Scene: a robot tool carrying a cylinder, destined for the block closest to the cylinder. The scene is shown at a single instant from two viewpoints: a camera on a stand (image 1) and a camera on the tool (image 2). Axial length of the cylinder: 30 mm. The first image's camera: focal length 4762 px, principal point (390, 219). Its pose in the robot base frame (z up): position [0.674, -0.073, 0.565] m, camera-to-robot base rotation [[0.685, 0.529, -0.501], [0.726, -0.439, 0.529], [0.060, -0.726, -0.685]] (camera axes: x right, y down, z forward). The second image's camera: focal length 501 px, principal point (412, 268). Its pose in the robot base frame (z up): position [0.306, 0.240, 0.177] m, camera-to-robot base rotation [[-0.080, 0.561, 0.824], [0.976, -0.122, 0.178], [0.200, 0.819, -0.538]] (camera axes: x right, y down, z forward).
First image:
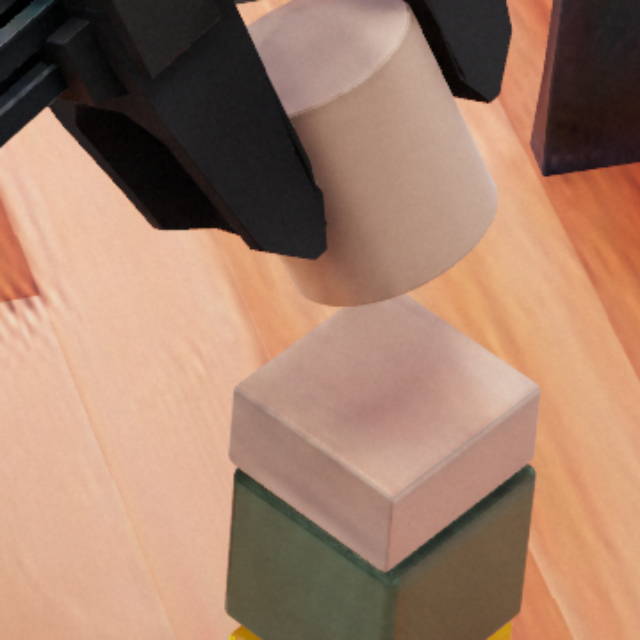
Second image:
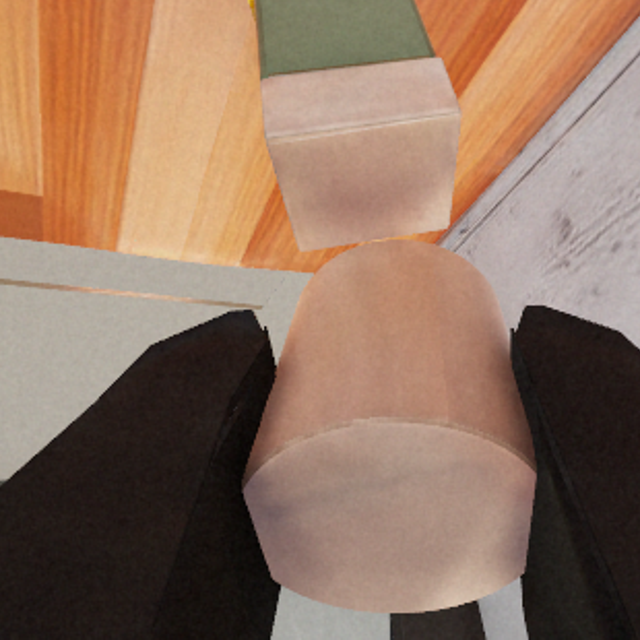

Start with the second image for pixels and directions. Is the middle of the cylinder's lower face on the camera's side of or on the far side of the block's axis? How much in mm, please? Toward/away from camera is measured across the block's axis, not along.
camera's side, 0.6 mm
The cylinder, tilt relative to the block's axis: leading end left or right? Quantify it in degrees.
right, 8°
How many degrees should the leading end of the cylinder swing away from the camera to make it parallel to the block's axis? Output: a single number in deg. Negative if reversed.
-27
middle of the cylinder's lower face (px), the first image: (395, 237)
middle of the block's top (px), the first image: (387, 384)
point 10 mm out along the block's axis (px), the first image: (391, 330)
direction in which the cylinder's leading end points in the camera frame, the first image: [0.38, 0.78, 0.50]
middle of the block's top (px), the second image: (371, 192)
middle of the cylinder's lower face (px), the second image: (399, 328)
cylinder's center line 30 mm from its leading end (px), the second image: (395, 533)
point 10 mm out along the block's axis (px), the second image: (381, 238)
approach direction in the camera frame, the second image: [-0.20, -0.82, 0.54]
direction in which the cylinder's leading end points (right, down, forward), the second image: [-0.01, -0.51, 0.86]
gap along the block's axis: 26.6 mm
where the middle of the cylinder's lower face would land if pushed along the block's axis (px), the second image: (370, 190)
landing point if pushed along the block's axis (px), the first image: (383, 383)
